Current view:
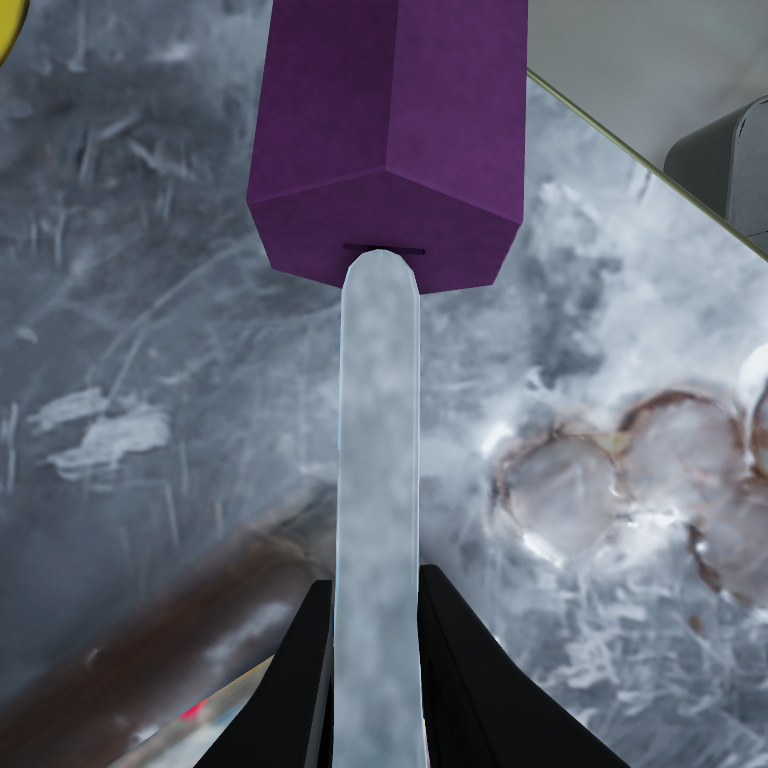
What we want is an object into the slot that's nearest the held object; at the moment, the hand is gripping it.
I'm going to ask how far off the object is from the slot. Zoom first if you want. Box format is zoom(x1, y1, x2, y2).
zoom(190, 150, 570, 530)
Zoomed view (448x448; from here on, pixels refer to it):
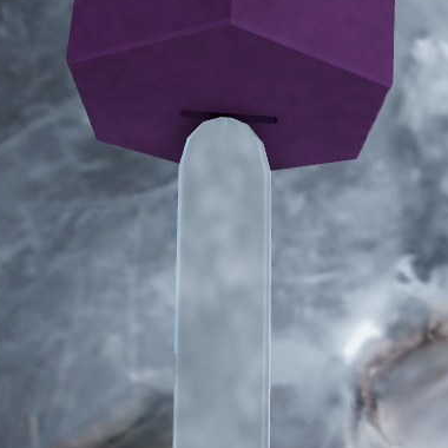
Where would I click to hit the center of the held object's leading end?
[225, 118]
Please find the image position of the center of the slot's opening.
[227, 116]
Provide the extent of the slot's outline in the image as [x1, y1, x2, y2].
[177, 109, 278, 124]
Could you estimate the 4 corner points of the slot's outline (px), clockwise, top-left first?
[177, 109], [278, 116], [277, 124], [178, 116]
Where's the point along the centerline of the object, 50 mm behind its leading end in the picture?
[222, 417]
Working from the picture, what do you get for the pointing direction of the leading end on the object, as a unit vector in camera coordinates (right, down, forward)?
[0.01, -0.98, 0.18]
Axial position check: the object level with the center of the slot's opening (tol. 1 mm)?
yes
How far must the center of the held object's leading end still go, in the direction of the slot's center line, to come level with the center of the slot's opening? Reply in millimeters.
0.6 mm
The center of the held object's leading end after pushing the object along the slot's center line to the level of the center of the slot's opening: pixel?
[226, 115]
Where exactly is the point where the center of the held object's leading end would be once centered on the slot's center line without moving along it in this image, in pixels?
[227, 119]
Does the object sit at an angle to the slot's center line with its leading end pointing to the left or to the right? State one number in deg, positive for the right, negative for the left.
-4
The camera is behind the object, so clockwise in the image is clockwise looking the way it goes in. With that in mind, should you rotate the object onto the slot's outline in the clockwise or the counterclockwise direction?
Rotate it in the counterclockwise direction.
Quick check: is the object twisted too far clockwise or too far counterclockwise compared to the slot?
clockwise
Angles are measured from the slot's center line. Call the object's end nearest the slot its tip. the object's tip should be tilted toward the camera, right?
no
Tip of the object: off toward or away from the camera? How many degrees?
Toward, 3°
